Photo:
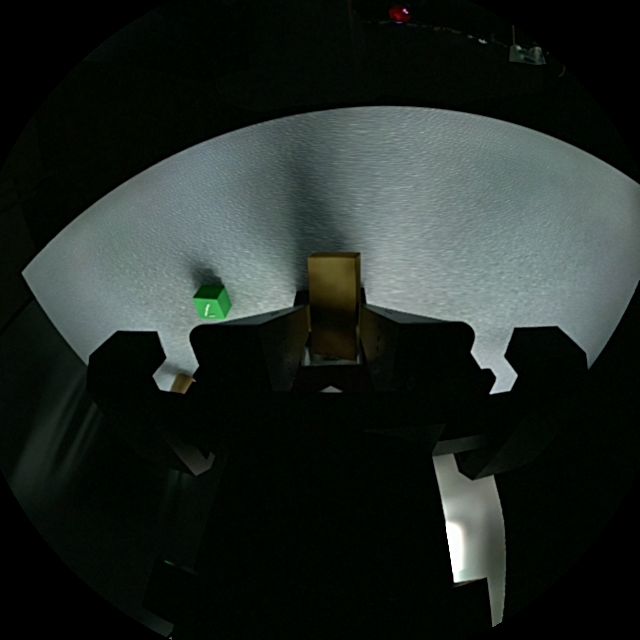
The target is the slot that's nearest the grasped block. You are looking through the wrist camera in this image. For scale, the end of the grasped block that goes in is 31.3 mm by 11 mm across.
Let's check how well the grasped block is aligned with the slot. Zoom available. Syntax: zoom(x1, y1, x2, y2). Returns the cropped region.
zoom(250, 210, 440, 400)
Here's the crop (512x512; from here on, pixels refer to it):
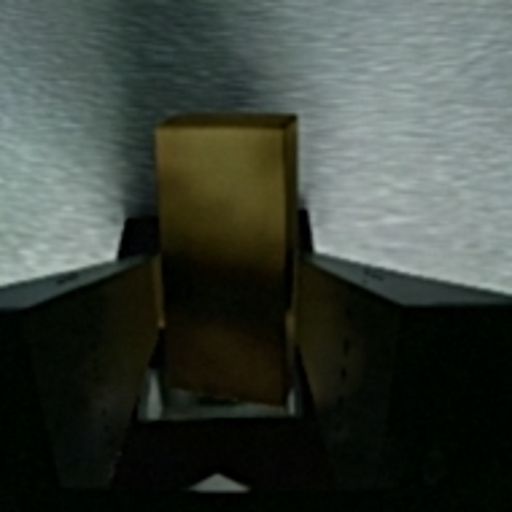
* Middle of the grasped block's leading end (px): x=229, y=387
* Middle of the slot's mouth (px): x=220, y=392
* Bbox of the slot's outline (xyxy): [146, 365, 293, 419]
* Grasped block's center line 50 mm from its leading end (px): x=217, y=197
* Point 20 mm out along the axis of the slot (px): x=213, y=337
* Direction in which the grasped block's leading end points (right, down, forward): [0.08, 0.87, 0.48]
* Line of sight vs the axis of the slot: 41.0°
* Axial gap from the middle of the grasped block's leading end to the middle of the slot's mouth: 5 mm
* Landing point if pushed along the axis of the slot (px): x=231, y=399
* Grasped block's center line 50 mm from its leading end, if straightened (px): x=212, y=221
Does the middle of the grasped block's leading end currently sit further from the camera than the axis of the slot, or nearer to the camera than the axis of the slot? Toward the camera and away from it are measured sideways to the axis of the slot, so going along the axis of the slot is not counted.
Nearer
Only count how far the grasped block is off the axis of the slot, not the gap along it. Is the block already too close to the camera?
Yes
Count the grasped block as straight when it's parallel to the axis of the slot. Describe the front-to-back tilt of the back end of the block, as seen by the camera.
Leaning away from the camera
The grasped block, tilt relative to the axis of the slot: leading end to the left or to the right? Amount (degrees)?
Left, 2.1°
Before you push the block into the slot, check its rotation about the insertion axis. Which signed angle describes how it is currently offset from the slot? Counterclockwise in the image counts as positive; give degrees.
-18.5°
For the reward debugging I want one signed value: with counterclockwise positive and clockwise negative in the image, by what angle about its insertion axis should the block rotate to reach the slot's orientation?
18.5°
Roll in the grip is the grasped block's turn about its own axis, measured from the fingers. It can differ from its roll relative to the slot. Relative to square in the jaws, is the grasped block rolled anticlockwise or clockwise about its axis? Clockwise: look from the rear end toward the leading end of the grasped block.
Clockwise
